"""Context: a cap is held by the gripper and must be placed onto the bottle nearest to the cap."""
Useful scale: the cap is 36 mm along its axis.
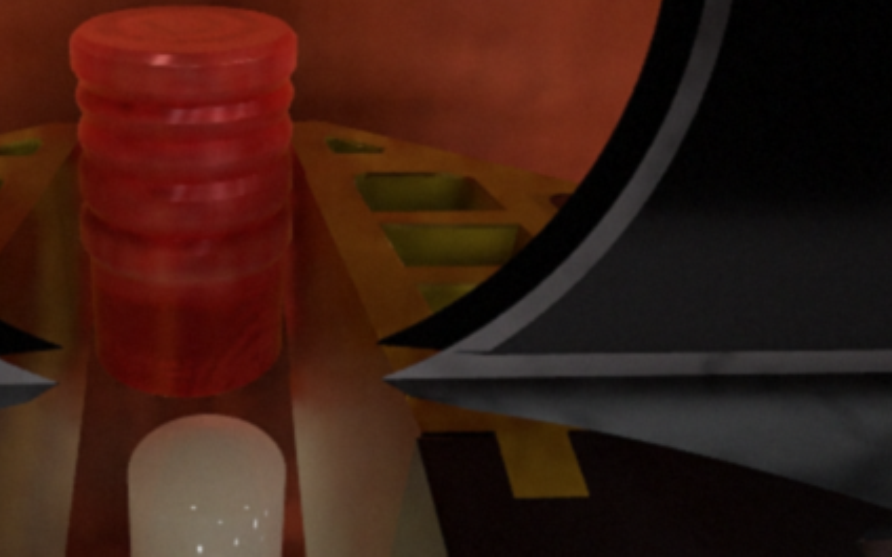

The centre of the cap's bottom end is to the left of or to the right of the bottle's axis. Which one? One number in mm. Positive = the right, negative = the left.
-2

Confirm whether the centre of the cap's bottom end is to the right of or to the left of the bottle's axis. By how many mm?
left, 2 mm

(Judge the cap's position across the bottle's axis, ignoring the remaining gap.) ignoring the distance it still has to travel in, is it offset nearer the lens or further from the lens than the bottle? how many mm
further from the lens, 3 mm

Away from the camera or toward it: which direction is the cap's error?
Away from the camera.

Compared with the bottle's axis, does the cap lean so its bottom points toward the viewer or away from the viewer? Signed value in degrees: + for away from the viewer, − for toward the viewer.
-4

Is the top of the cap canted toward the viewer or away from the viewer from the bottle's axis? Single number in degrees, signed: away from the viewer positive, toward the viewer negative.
4

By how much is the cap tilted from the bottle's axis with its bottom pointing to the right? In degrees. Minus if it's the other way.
1

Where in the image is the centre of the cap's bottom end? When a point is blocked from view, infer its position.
(189, 344)

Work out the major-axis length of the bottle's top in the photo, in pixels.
160 px

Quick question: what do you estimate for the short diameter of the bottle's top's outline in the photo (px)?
118 px

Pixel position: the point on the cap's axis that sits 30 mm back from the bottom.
(185, 89)

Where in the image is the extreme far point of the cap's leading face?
(190, 297)

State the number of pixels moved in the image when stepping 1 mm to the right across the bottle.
8.6

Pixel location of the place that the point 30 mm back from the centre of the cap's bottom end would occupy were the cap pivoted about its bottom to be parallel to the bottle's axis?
(188, 96)

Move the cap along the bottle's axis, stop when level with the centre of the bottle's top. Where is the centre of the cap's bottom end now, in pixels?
(190, 450)
